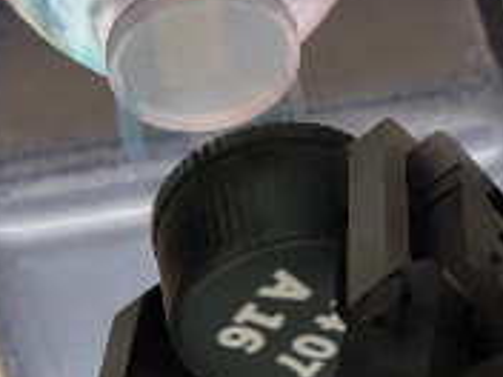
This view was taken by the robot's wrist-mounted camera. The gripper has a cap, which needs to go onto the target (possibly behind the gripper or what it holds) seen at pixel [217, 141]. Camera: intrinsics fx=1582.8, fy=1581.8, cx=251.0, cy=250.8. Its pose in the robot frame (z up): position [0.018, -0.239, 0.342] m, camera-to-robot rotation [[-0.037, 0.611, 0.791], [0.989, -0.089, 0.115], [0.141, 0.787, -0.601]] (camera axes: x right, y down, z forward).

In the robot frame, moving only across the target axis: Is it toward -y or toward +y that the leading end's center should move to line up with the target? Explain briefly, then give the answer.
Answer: Move to the right ≈ -5.2 mm, along [-0.15, 0.99, 0.00]
Move further from the camera ≈ 0.4 mm, along [0.99, 0.15, 0.00]
y: -5.2 × 0.99 + 0.4 × 0.15 = -5.1 mm
=> -y
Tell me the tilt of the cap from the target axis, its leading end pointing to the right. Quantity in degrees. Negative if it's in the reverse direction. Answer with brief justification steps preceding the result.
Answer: Leading end at [272, 212]
10 mm back along its center line: [284, 270]
If it were straight, that would be at [284, 276]
The difference has a component of 1.5 px to the right
At about 8.19 px/mm, that's 1.5 / 8.19 = 0.2 mm
Its rear end leans asin(0.2 / 10) = 1° that way, so its leading end points to the left
=> -1
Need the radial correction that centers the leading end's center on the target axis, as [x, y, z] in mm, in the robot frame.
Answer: [1.2, -5.1, 0.0]
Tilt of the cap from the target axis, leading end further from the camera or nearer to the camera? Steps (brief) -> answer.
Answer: If it were straight, the cap would be seen about 52° from end-on
It's seen about 46° from end-on
Its rear end leans 52 - 46 = 6° nearer to the camera, so its leading end points further from the camera
=> Further
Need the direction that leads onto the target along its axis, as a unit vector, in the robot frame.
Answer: [0.00, 0.00, -1.00]
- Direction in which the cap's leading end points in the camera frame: [-0.15, -0.72, 0.68]
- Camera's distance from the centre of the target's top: 20.9 cm
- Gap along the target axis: 13.8 mm
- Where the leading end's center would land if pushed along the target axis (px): [256, 132]
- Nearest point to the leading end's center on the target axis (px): [231, 222]
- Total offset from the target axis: 5.3 mm
